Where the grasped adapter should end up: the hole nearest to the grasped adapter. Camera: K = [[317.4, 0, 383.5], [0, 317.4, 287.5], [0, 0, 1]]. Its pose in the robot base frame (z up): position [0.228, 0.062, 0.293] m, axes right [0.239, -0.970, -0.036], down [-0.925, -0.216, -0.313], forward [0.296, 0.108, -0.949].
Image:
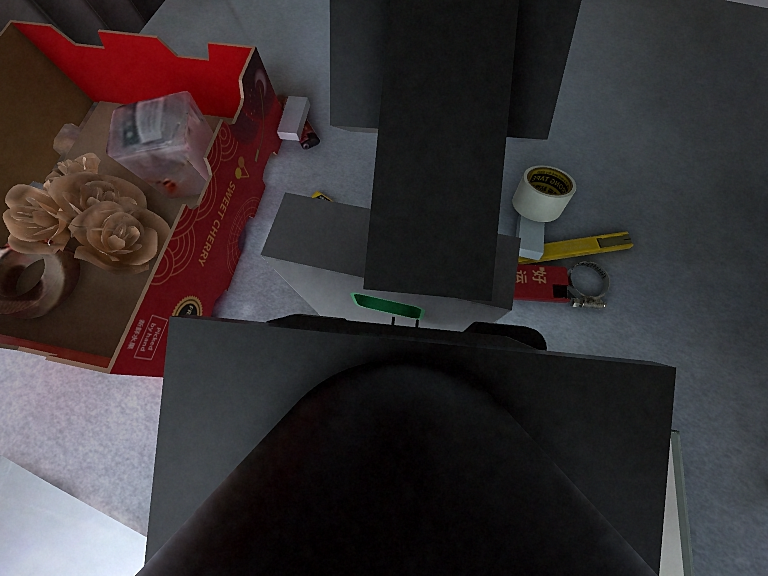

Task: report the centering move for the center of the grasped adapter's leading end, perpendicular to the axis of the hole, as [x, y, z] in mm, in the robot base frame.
[0.0, 10.9, 2.3]
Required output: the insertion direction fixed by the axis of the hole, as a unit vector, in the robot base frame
[1.00, 0.00, 0.00]
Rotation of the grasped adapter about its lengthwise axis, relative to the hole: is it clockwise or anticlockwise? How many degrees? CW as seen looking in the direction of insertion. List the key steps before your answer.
Across its leading end, its midline runs from [392, 318] to [418, 321]
Matched to the hole, that would run from [392, 318] to [418, 321]
So it's rolled about 0°
Final answer: 0°
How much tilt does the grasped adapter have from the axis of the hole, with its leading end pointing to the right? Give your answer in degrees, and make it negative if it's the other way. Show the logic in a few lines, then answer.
Leading end at [405, 319]
10 mm back along its center line: [403, 337]
If it were straight, that would be at [401, 337]
The difference has a component of 2.0 px to the right
At about 1.87 px/mm, that's 2.0 / 1.87 = 1.1 mm
Its back end leans asin(1.1 / 10) = 6° that way, so its leading end points to the left
Final answer: -6
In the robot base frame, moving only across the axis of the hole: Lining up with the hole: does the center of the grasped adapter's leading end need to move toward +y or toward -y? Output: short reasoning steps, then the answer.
Move to the right ≈ -11.0 mm, along [0.00, -1.00, -0.05]
Move further from the camera ≈ -1.7 mm, along [0.00, 0.05, -1.00]
y: -11.0 × -1.0 + -1.7 × 0.05 = 10.9 mm
Final answer: +y
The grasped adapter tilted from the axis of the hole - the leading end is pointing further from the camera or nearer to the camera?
Further
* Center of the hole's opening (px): [387, 306]
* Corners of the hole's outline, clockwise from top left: [352, 292], [422, 308], [418, 319], [358, 305]
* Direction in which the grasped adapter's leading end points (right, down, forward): [0.13, -0.91, 0.40]
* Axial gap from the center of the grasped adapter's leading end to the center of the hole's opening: 4.2 mm
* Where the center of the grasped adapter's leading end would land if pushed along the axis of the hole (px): [407, 312]
